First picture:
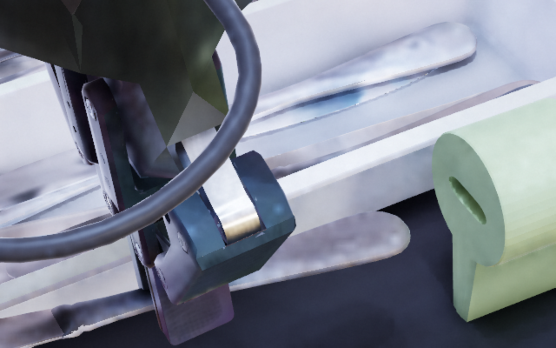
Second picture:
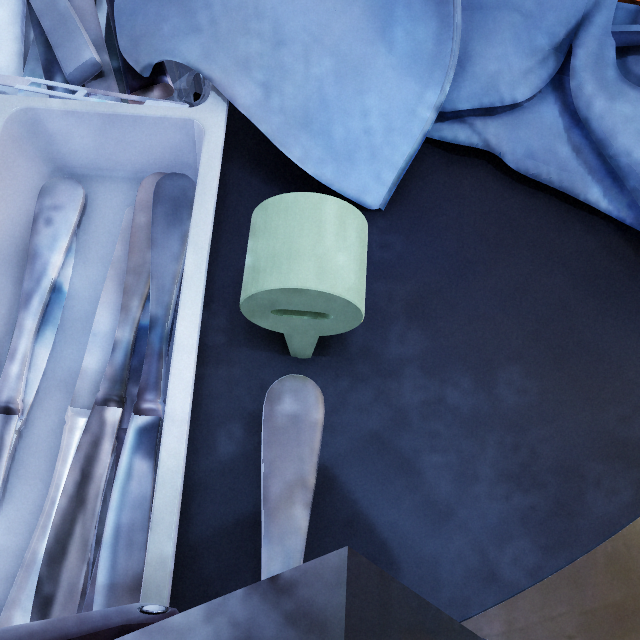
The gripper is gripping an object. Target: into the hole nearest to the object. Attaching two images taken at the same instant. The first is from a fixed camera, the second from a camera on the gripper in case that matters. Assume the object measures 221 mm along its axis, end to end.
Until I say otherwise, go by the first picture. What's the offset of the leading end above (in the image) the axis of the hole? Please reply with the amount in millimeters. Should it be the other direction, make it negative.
-1.1

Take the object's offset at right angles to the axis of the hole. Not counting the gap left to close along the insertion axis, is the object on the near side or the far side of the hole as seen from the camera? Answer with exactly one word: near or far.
far

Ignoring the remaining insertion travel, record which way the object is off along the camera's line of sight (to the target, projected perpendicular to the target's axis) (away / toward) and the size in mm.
Away, 1.1 mm

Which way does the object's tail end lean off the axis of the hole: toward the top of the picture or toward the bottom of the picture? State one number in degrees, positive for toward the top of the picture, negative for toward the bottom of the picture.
3.8

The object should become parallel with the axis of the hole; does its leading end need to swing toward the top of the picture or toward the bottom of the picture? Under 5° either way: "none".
none

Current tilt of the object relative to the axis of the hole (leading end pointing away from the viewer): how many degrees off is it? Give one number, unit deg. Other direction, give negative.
5.0

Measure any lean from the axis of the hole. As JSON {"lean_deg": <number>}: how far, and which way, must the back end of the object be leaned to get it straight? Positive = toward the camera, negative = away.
{"lean_deg": -5.0}
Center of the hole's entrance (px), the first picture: (467, 200)
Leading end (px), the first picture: (405, 226)
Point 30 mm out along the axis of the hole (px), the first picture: (386, 229)
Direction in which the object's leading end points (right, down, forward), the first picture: [0.89, -0.23, 0.40]
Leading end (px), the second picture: (296, 375)
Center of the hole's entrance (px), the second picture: (301, 314)
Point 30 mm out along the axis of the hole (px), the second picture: (294, 393)
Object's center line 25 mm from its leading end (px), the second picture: (291, 444)
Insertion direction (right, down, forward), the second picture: [0.07, -0.92, 0.37]
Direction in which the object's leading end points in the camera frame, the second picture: [0.05, -0.88, 0.47]
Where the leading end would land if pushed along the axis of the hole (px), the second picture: (301, 316)
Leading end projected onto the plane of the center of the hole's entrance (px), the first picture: (467, 203)
